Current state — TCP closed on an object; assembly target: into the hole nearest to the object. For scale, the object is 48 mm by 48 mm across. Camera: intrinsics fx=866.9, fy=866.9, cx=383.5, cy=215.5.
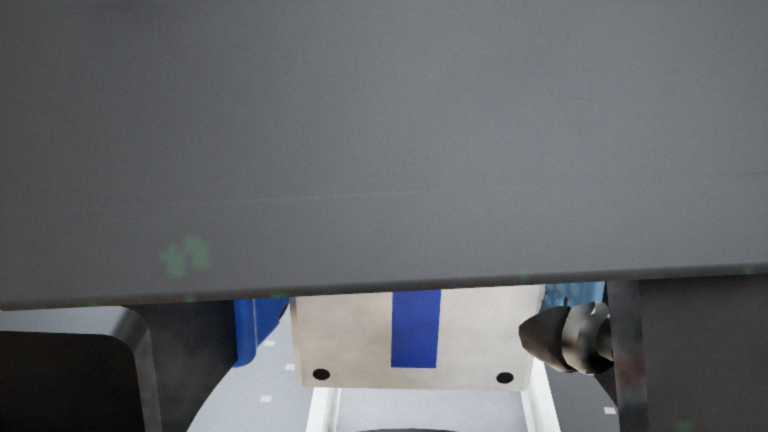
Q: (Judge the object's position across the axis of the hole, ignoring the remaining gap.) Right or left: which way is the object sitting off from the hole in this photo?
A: left
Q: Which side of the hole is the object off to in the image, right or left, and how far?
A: Left, 5.6 mm
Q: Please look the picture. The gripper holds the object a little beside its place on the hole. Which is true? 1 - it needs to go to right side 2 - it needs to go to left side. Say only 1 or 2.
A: 1
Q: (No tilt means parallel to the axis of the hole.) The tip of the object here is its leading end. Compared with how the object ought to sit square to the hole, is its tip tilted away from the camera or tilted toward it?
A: Away from the camera
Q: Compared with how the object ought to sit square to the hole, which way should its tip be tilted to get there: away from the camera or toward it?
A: Toward it
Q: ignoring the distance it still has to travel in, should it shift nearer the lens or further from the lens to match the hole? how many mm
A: further from the lens, 11.3 mm
